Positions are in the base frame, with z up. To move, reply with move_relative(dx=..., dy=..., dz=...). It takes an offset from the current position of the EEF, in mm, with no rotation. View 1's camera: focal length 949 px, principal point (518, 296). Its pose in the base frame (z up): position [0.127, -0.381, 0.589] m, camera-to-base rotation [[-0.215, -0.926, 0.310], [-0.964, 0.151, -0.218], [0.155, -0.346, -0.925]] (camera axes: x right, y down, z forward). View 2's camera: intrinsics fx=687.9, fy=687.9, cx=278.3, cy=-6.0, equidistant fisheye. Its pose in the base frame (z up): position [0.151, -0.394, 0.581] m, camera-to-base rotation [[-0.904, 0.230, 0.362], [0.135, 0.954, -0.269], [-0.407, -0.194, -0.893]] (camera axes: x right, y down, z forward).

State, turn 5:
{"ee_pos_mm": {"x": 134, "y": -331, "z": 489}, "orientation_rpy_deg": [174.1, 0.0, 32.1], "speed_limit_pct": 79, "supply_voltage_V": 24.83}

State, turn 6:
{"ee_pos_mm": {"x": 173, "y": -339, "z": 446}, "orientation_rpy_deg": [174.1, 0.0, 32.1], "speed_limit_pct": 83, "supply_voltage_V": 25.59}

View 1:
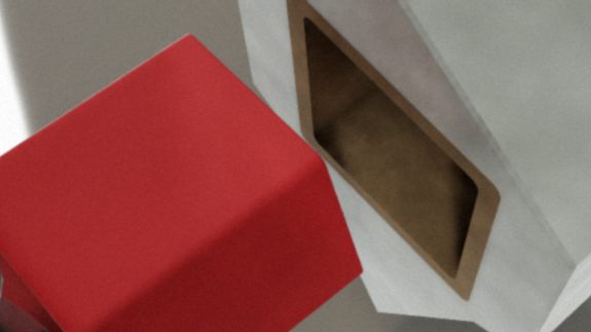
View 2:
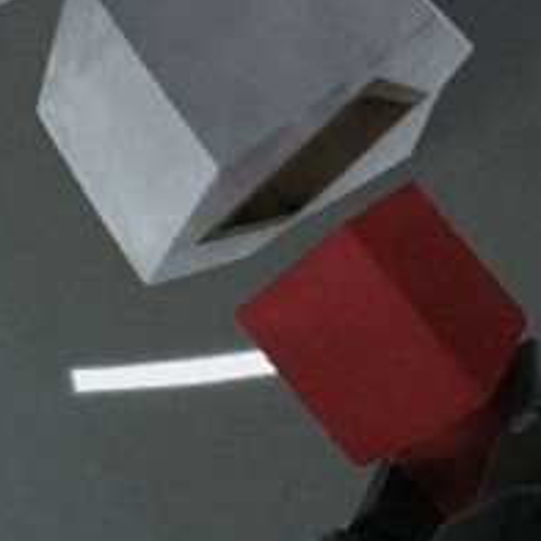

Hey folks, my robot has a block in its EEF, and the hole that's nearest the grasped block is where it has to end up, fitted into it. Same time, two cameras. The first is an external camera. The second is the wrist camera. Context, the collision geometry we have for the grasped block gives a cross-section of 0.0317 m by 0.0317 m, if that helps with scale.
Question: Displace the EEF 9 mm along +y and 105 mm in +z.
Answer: move_relative(dx=0, dy=9, dz=105)
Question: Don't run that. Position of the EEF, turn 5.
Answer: {"x": 134, "y": -331, "z": 489}
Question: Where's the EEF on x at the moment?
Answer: 173 mm
